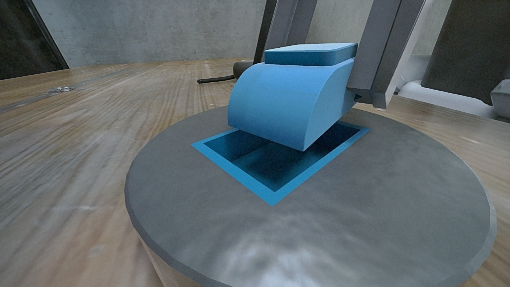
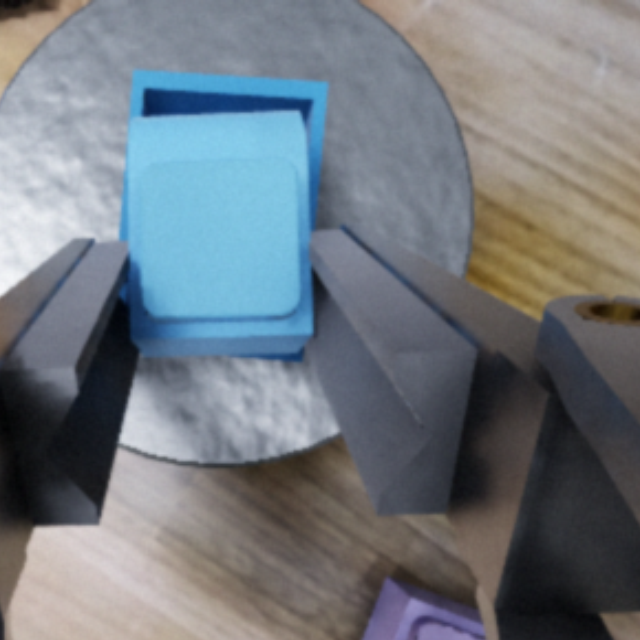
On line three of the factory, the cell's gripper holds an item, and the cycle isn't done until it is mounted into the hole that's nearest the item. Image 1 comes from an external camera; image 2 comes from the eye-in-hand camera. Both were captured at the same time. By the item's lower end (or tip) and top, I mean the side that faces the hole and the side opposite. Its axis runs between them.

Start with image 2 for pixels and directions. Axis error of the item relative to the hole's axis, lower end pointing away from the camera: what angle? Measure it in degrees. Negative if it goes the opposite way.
-3
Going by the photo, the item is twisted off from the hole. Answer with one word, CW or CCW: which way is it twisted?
CCW
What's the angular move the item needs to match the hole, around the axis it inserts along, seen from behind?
6 degrees clockwise
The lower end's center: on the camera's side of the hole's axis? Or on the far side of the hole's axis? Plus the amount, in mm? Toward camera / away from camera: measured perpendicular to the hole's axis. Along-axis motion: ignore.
Camera's side, 7.8 mm
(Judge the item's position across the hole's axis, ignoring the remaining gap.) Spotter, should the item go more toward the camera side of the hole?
No
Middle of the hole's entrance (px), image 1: (285, 136)
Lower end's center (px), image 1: (297, 113)
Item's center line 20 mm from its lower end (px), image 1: (299, 60)
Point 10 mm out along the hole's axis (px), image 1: (286, 112)
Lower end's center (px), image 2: (217, 240)
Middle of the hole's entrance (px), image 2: (217, 215)
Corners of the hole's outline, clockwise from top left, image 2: (143, 87), (314, 99), (291, 343), (122, 329)
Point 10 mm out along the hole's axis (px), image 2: (217, 198)
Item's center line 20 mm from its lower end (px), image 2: (218, 199)
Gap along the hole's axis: 7.4 mm
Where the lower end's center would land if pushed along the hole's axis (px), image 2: (217, 251)
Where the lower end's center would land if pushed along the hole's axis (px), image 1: (295, 130)
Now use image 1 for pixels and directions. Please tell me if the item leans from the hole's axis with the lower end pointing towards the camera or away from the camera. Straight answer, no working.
Away
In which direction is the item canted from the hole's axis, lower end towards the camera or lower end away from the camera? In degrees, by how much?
Away, 3°
